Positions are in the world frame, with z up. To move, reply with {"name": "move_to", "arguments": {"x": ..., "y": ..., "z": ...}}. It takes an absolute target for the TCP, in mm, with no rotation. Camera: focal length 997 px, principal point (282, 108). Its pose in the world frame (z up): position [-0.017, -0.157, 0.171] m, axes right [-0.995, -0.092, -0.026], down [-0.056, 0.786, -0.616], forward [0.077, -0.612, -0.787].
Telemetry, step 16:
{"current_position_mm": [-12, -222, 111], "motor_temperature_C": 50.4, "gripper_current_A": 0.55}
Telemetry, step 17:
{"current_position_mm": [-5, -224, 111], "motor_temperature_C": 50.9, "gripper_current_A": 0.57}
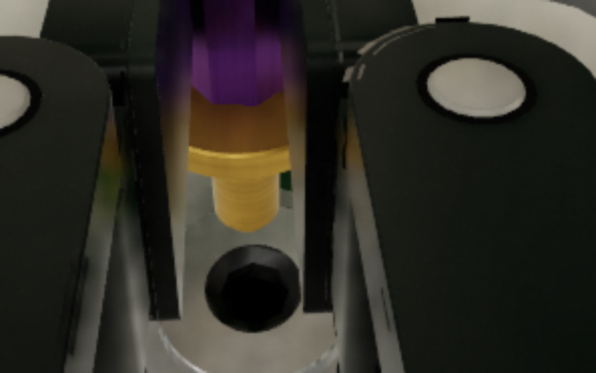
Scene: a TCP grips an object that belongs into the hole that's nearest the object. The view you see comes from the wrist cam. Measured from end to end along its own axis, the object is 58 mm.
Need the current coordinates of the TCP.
[-5, -224, 111]

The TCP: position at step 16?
[-12, -222, 111]

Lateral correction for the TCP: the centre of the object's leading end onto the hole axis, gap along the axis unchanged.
{"name": "move_to", "arguments": {"x": -6, "y": -219, "z": 111}}
